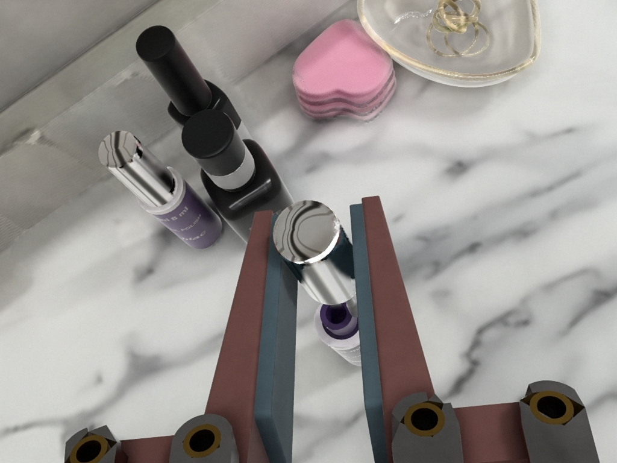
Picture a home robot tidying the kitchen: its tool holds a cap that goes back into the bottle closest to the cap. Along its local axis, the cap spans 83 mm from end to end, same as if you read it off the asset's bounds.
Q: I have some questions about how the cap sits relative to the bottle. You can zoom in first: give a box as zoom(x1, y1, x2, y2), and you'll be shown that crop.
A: zoom(290, 250, 400, 360)
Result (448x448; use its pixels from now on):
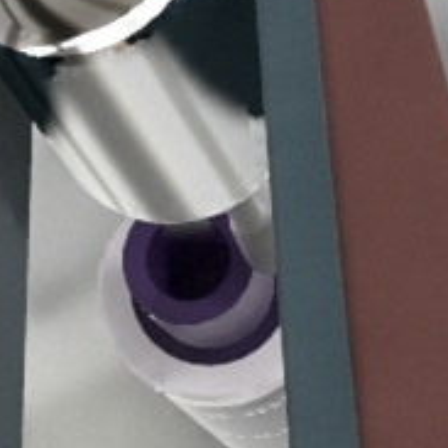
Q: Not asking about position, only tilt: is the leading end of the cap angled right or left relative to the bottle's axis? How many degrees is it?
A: 1° right
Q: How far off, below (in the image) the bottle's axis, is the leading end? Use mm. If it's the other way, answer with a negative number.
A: 0
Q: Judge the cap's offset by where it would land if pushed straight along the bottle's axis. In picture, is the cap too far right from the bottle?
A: Yes
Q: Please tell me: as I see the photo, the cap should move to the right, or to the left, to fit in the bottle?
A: To the left
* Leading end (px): [269, 251]
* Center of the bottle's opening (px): [188, 258]
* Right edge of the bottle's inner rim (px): [231, 256]
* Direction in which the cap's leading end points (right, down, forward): [0.20, 0.32, 0.93]
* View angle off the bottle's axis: 14°
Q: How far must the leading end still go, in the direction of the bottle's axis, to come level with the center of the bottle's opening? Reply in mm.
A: Hard to tell from nearly end-on: roughly 0 to 18 mm. A look from the side would settle it.
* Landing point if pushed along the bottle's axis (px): [270, 252]
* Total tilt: 1°
